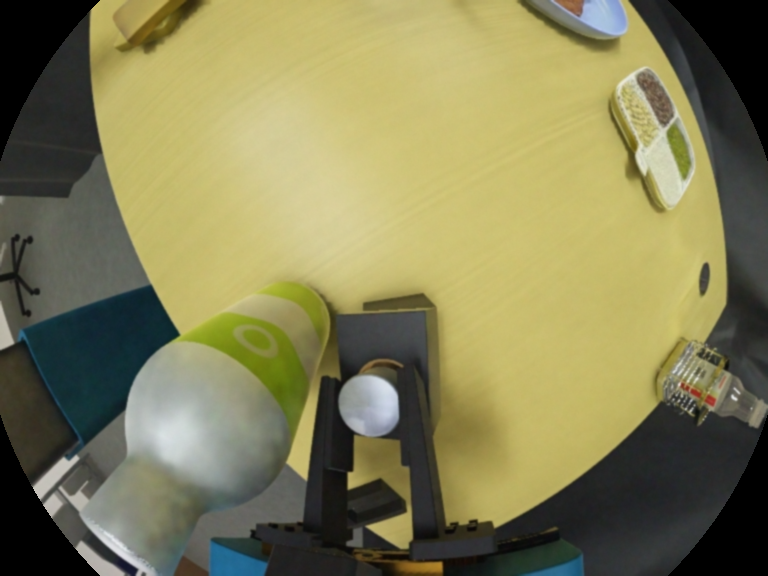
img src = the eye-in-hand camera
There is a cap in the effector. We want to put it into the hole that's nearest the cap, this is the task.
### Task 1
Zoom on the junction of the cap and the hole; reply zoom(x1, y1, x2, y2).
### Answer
zoom(330, 330, 450, 450)
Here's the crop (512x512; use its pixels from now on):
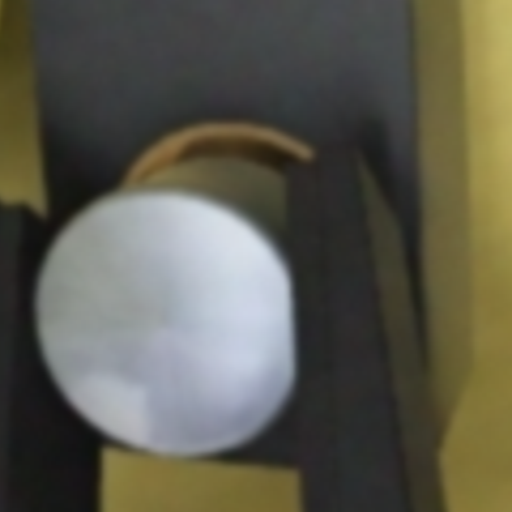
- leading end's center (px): (222,276)
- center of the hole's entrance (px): (237,259)
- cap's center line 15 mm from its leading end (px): (185,309)
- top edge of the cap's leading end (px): (226,155)
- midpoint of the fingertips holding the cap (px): (185,221)
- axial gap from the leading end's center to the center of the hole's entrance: 11.1 mm
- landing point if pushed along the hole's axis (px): (253,247)
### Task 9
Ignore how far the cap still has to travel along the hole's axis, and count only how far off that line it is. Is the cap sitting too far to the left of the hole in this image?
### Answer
No
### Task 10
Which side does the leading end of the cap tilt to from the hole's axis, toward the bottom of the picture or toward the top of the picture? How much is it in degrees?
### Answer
6° down
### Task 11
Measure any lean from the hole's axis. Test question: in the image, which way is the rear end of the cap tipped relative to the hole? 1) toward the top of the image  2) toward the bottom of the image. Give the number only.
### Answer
1
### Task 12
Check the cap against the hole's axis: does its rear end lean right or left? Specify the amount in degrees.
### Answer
5° right
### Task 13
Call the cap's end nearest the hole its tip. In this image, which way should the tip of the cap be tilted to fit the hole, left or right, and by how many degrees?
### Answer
Right, 5 degrees
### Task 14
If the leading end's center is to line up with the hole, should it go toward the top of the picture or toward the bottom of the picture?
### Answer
down
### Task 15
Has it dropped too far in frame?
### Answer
No
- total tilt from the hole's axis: 8°
